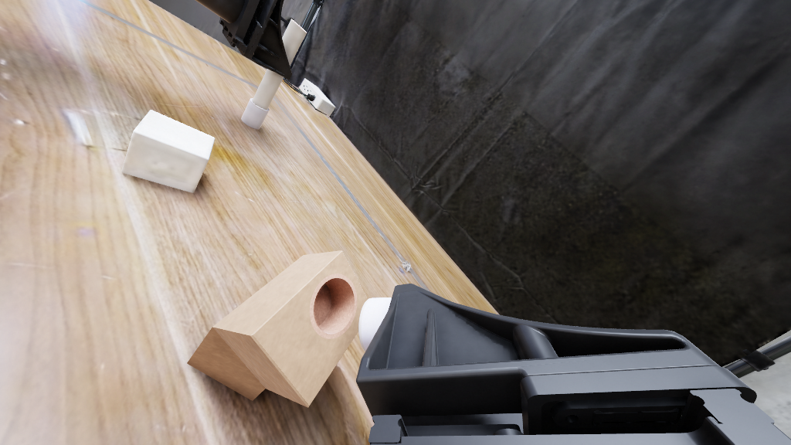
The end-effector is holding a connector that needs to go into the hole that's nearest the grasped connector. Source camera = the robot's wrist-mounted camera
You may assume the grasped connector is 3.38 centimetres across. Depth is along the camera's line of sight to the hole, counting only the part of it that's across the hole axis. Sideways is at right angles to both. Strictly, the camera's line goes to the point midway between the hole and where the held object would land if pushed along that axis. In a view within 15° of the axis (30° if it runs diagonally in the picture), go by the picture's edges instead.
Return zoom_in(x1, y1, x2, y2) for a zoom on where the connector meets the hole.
zoom_in(260, 240, 410, 390)
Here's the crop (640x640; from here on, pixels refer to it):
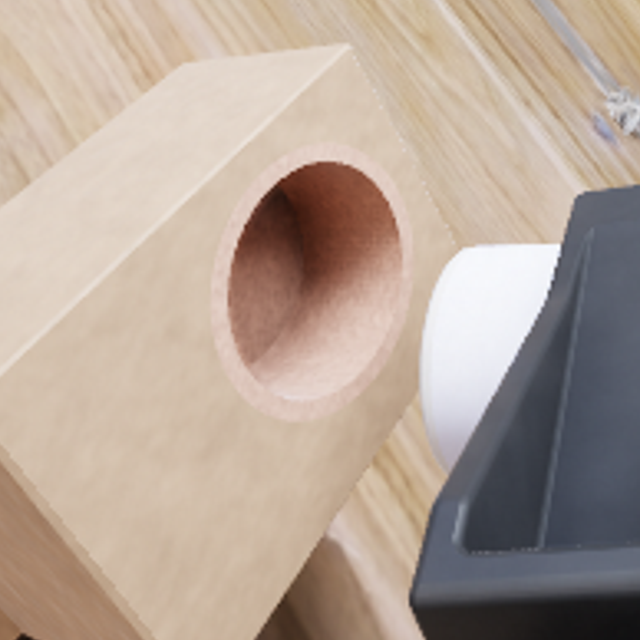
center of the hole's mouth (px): (323, 276)
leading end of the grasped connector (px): (467, 359)
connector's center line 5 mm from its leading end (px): (497, 359)
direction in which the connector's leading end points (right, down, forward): [-0.94, 0.12, 0.31]
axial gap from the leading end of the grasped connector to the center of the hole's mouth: 23.5 mm
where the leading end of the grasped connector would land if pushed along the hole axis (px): (361, 347)
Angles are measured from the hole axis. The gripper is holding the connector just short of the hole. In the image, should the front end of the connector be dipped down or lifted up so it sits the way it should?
up
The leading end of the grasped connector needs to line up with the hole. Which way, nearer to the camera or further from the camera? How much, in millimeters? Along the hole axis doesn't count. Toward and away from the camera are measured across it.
nearer, 11.2 mm
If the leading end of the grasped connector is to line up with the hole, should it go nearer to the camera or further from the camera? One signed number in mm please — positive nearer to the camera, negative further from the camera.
11.2
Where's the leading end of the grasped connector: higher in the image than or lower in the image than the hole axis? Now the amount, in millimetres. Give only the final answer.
lower, 10.4 mm
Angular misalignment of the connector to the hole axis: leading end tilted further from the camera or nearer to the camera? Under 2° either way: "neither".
nearer
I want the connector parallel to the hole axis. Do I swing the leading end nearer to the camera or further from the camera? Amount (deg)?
further, 14.7°
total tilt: 15.3°
